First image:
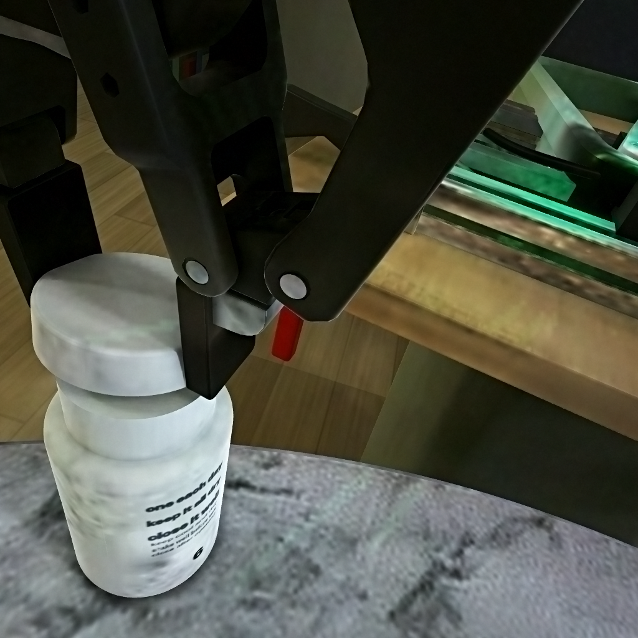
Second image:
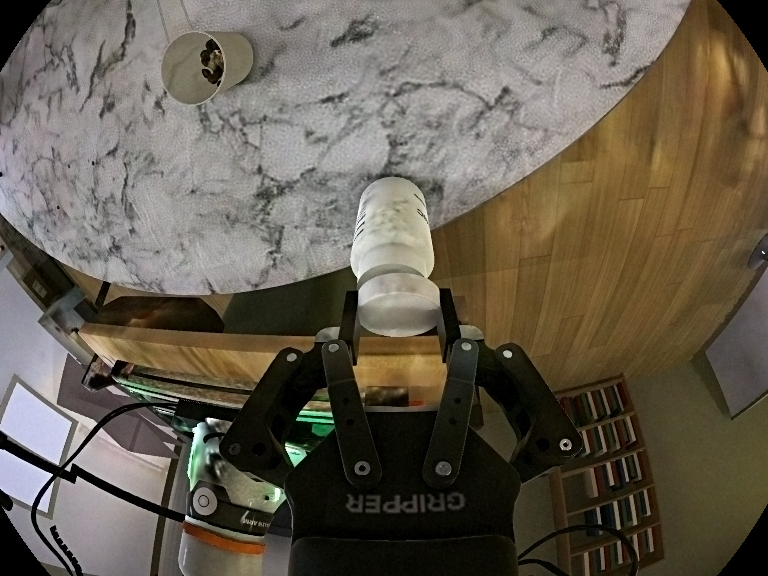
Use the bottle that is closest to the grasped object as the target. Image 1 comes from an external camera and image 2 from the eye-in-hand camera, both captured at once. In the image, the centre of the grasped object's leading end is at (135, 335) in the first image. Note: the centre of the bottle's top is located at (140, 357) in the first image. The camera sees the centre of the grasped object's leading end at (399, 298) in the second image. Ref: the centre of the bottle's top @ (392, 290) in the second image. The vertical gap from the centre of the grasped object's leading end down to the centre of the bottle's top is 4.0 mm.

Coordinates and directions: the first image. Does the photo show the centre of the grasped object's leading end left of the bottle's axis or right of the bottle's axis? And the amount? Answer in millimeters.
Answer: Left, 0.9 mm

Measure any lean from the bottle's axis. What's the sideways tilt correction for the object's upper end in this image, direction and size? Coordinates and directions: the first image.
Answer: Left, 6°

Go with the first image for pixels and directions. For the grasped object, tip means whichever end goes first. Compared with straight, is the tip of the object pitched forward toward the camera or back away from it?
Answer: The tip is pitched forward toward the camera.

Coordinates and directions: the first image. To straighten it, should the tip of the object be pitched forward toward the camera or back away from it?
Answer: The tip should be pitched back away from the camera.

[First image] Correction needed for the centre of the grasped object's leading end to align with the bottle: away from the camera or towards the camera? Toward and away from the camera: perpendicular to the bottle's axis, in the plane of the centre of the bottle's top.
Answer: Towards

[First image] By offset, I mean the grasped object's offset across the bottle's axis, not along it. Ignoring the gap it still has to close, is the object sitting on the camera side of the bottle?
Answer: No
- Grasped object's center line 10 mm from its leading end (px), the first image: (138, 304)
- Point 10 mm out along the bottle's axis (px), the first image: (139, 329)
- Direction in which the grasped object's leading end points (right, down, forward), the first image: [-0.26, 0.82, 0.52]
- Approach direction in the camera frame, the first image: [-0.20, 0.76, 0.62]
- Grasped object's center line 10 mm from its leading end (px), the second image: (399, 313)
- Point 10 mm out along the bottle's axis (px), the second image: (392, 303)
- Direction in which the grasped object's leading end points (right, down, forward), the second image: [0.02, -0.81, 0.59]
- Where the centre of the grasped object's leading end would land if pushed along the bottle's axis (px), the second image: (398, 293)
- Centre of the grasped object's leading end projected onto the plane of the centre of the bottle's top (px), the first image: (136, 346)

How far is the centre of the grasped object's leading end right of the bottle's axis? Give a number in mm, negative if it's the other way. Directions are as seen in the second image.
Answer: 3.6

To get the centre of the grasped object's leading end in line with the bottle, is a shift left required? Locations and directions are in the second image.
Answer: Yes

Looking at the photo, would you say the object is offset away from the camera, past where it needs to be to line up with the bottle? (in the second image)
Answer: Yes

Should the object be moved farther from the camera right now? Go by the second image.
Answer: No
